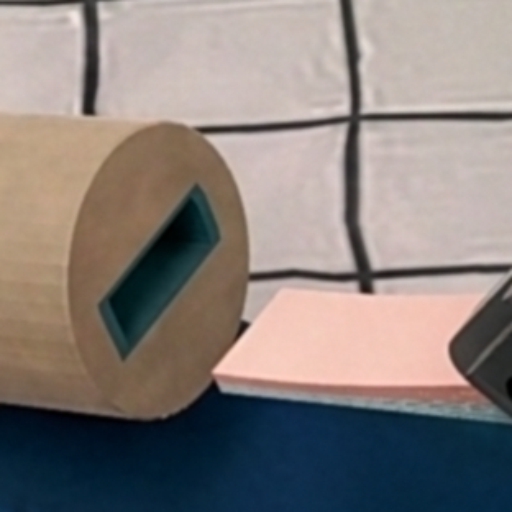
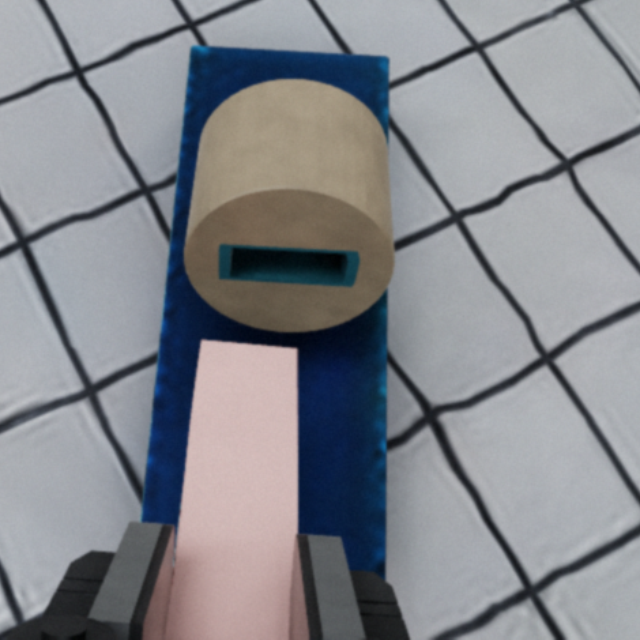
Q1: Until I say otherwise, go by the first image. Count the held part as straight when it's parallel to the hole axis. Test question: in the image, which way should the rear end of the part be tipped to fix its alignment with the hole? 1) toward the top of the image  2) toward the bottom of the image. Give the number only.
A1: 2

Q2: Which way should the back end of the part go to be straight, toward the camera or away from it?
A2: Away from the camera, by 3°.

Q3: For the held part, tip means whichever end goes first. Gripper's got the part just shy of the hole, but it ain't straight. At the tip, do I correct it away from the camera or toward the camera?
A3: Toward

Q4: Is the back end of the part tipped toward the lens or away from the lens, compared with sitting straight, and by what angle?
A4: Toward the lens, 3°

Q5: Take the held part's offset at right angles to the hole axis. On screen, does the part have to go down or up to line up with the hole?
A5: Up

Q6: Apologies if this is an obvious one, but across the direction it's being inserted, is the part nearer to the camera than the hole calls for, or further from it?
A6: nearer

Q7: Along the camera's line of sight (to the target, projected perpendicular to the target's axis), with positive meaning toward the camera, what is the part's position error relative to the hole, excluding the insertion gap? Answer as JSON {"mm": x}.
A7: {"mm": 1.4}
